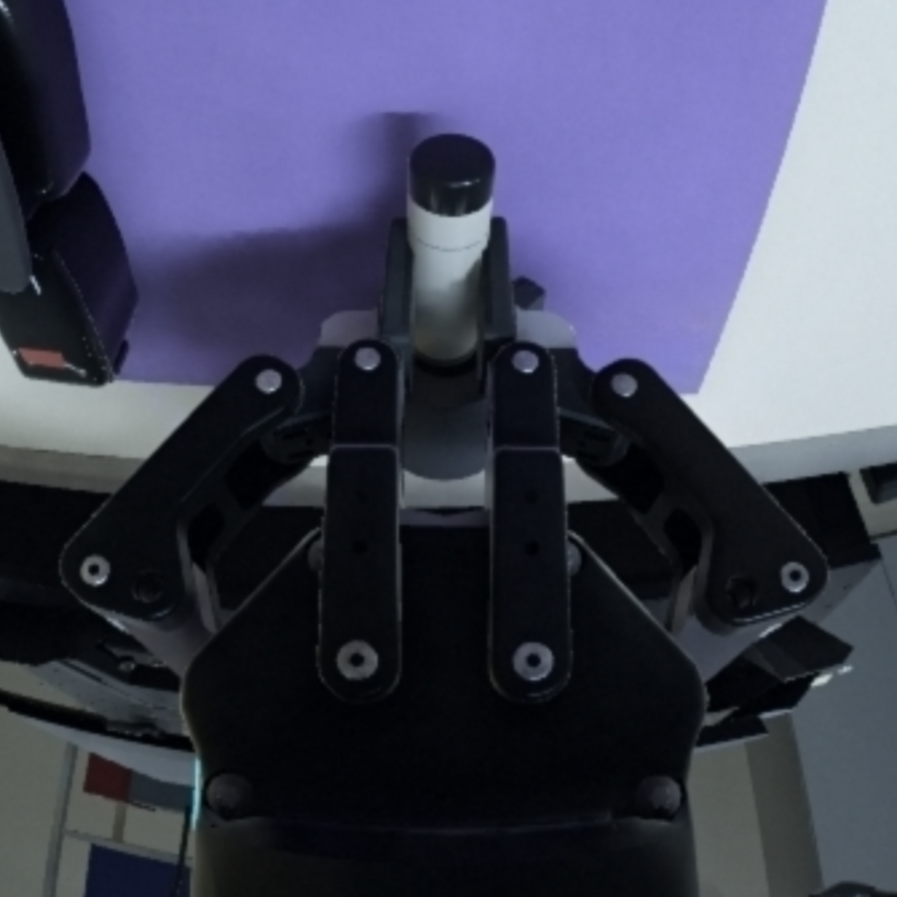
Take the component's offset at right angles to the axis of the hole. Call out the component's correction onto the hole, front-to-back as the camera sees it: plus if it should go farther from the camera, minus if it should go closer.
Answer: -2.3 mm

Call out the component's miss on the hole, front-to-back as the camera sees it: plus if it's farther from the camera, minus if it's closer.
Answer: +2.3 mm

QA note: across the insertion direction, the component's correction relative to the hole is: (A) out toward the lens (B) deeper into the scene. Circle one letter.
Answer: A

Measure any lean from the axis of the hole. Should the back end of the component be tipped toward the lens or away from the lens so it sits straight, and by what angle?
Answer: Away from the lens, 5°
